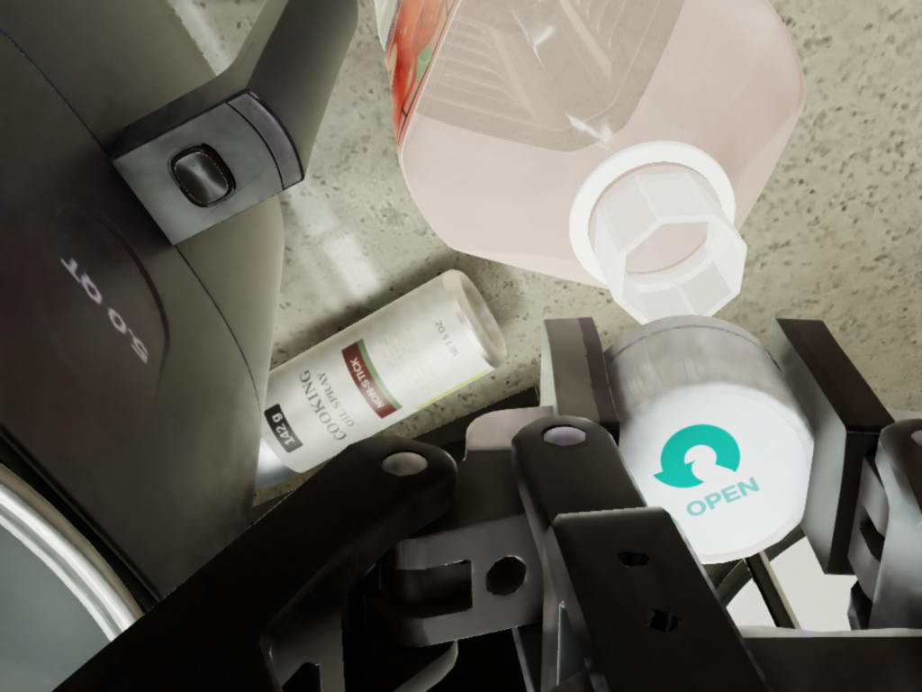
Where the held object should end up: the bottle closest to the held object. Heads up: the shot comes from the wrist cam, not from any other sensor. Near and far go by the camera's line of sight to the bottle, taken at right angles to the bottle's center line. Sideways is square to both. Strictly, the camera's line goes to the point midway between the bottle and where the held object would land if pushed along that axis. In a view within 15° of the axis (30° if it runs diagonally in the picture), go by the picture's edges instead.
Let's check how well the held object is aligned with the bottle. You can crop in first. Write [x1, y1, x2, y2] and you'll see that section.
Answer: [430, 170, 910, 650]
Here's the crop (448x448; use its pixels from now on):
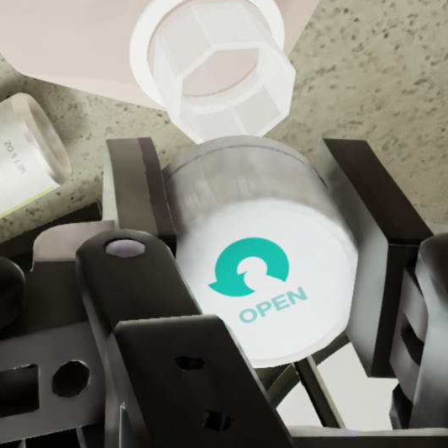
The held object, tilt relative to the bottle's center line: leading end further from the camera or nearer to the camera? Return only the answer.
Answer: Further
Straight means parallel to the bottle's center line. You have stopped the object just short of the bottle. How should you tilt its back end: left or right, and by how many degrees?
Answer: Right, 2.8°
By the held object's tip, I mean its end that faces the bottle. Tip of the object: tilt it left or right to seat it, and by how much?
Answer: Left by 2.8°
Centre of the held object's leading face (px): (235, 221)
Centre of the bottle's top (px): (233, 97)
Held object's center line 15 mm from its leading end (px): (250, 268)
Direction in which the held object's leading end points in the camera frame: [0.03, -0.42, 0.91]
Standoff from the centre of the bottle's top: 34.1 mm
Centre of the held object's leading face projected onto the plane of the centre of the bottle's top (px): (185, 116)
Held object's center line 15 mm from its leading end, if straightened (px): (262, 280)
